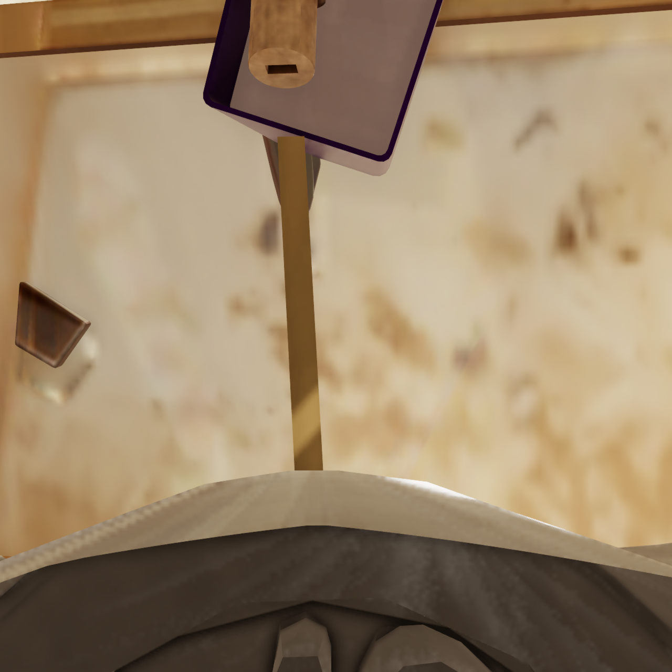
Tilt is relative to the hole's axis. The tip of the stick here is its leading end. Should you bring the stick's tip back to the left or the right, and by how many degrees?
The right, 5°
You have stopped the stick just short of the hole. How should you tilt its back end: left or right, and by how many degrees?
Left, 5°
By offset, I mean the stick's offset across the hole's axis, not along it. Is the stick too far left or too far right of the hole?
right
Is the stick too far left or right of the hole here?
right
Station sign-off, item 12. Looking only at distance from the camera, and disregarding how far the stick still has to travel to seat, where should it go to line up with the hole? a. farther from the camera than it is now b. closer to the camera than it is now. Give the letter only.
a
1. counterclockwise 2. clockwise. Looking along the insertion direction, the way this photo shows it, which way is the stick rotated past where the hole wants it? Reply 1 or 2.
2
